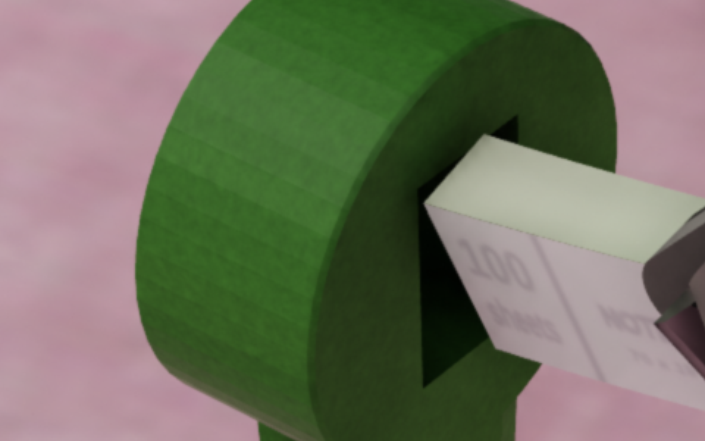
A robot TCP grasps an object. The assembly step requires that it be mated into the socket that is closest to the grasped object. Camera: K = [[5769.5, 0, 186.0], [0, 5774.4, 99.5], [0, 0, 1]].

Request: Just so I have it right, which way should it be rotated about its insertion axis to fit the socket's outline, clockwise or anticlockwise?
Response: Clockwise
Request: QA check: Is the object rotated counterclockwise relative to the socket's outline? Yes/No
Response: Yes
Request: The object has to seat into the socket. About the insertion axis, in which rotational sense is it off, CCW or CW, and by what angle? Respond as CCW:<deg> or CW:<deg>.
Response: CCW:14.5
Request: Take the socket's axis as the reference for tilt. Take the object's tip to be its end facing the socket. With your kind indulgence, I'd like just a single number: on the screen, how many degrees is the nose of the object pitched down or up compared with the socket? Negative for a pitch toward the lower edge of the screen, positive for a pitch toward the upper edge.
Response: -8.5°
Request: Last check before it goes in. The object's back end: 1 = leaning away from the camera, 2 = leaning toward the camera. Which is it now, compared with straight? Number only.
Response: 2
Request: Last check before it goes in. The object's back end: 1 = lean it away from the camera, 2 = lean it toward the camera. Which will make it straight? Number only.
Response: 1
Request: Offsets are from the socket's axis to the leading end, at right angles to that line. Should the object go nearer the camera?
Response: No
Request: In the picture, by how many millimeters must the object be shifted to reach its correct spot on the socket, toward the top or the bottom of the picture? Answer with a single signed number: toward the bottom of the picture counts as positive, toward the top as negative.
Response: +1.6 mm
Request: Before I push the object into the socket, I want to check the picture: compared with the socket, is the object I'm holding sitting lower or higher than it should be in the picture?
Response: higher
